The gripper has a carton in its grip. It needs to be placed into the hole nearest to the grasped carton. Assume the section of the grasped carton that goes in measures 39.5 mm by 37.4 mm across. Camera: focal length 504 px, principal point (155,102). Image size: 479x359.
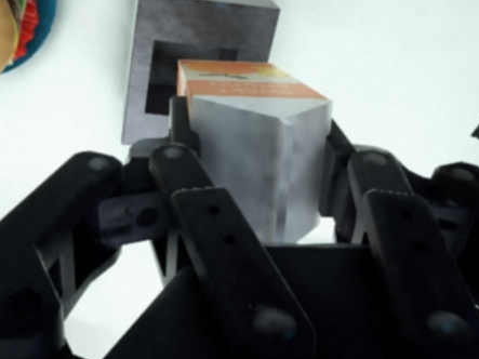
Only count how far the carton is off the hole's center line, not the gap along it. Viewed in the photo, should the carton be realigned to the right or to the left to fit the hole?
Left
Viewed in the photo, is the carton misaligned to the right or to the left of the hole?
Right
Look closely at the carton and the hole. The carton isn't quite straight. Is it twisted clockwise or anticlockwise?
anticlockwise
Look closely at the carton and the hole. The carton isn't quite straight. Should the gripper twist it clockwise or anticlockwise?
clockwise
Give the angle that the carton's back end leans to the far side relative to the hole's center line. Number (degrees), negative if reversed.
-14
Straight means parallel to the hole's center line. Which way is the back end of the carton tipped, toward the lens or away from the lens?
Toward the lens
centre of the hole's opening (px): (190,82)
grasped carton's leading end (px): (222,103)
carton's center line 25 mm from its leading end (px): (230,117)
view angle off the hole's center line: 24°
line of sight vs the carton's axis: 14°
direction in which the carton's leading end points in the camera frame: [0.00, -0.21, 0.98]
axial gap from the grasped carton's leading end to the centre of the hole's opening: 32.7 mm
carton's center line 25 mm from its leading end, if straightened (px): (232,131)
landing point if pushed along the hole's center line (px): (211,74)
